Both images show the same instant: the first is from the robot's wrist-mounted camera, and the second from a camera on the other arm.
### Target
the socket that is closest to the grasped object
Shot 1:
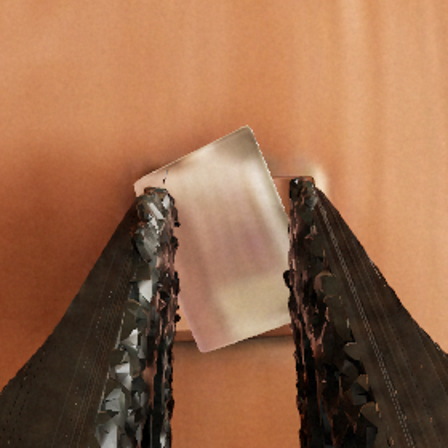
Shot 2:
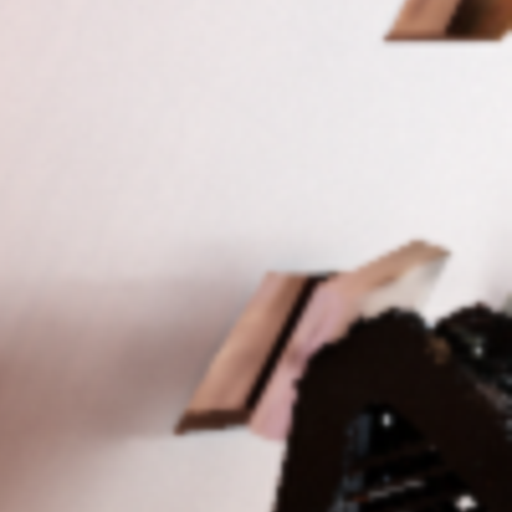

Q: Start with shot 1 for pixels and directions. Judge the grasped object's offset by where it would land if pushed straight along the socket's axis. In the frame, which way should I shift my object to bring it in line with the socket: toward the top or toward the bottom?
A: bottom

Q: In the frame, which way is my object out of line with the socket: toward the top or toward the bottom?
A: top

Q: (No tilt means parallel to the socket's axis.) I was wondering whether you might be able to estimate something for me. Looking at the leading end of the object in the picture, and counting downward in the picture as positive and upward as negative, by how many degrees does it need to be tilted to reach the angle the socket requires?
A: +7°

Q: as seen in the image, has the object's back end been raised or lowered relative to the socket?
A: it's been lowered.
